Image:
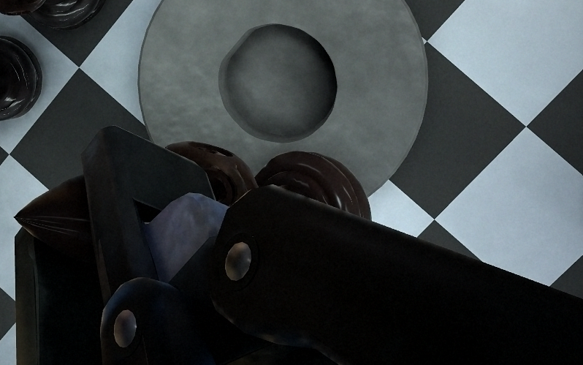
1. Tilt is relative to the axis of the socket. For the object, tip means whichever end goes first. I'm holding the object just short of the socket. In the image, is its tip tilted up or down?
Down
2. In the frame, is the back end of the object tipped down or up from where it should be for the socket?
up
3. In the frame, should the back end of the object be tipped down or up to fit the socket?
down
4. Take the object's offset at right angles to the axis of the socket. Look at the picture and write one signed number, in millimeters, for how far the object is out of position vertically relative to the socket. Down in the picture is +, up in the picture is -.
+31 mm
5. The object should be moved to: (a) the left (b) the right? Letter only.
a
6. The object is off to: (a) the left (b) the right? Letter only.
b
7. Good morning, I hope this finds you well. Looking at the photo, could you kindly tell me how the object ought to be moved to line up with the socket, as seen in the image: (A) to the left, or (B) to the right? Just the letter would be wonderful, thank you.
A
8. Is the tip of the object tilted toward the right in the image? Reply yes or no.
yes
